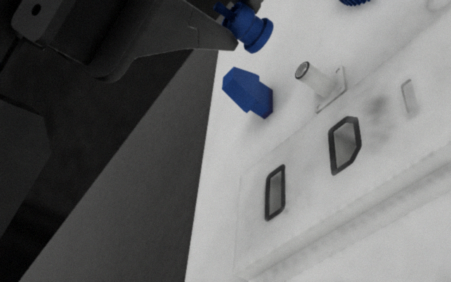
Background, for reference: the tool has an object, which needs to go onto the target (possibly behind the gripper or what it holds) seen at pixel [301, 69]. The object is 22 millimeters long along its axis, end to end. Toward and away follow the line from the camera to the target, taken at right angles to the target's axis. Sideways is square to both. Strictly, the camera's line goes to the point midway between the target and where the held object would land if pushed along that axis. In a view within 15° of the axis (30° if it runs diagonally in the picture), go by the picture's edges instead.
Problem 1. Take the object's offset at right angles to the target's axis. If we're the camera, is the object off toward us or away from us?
toward us
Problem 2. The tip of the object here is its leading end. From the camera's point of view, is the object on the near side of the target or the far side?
The near side.
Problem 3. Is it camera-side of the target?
Yes.
